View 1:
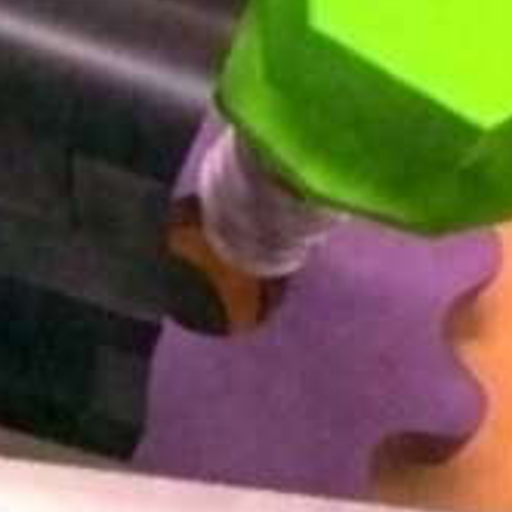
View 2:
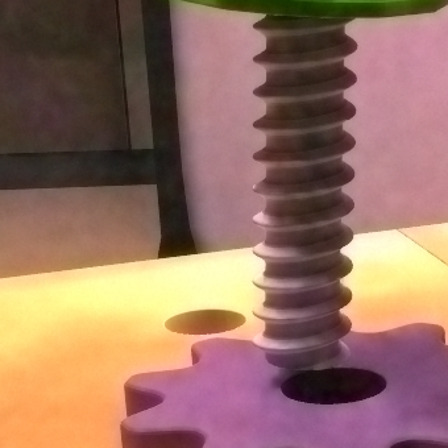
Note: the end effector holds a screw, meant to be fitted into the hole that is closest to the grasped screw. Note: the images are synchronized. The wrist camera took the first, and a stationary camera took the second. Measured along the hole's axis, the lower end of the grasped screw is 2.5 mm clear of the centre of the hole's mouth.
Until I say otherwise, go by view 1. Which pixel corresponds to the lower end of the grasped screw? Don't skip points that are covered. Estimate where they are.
(259, 217)

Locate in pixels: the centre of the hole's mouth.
(214, 263)

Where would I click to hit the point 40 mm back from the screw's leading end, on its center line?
(396, 51)

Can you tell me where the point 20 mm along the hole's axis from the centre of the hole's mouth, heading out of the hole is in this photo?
(270, 175)

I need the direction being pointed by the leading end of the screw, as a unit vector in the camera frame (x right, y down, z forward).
[-0.23, 0.36, 0.90]

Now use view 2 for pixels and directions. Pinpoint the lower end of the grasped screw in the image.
(306, 357)

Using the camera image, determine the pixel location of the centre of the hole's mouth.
(334, 384)

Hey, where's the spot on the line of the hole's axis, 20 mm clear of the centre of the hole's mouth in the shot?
(326, 235)

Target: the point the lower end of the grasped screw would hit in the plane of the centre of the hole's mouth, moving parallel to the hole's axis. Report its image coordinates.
(307, 376)

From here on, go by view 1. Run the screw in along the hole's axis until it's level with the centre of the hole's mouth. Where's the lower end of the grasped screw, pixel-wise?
(252, 228)

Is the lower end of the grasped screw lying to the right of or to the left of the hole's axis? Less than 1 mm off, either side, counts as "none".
Right

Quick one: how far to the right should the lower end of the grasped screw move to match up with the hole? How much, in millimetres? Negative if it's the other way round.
-3.5

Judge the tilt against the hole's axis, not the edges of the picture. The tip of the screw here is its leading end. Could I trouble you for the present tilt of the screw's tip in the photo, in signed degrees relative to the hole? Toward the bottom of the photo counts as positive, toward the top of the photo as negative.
-4°

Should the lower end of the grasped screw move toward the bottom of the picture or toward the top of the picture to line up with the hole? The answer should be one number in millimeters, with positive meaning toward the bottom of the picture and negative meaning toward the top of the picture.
3.6

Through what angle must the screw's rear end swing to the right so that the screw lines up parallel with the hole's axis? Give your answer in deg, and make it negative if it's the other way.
-1

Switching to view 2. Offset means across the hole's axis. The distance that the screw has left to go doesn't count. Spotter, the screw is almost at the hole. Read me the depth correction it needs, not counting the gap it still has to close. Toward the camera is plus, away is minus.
+3.7 mm

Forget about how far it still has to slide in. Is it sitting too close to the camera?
No

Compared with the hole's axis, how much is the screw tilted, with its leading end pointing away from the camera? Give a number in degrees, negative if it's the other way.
-1
